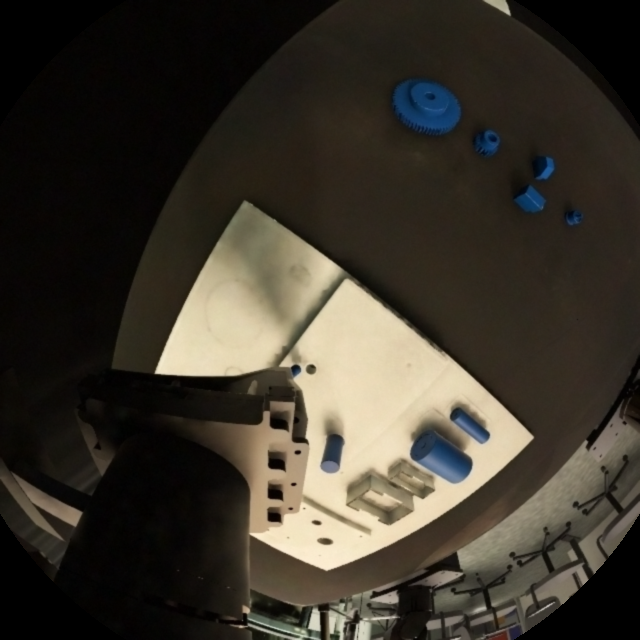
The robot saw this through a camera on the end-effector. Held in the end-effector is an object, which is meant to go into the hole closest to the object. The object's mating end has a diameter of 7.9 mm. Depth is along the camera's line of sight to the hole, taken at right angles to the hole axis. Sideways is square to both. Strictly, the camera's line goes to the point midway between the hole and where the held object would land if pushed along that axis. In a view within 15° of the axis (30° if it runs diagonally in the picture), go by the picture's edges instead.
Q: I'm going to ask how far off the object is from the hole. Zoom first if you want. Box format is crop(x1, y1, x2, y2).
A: crop(250, 310, 350, 410)
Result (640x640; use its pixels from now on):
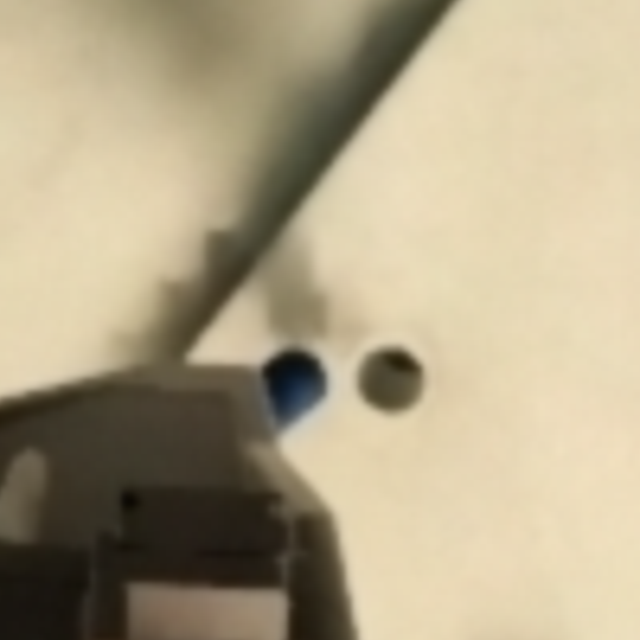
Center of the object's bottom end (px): (298, 377)
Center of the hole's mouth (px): (390, 380)
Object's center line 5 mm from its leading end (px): (282, 391)
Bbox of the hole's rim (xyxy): [355, 347, 424, 413]
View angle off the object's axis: 31°
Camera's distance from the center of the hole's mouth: 20.9 cm
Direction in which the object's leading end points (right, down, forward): [0.32, -0.17, 0.93]
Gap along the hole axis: 7 mm
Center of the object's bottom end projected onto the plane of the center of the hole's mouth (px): (311, 358)
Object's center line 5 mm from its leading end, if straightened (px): (288, 392)
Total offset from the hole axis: 10 mm
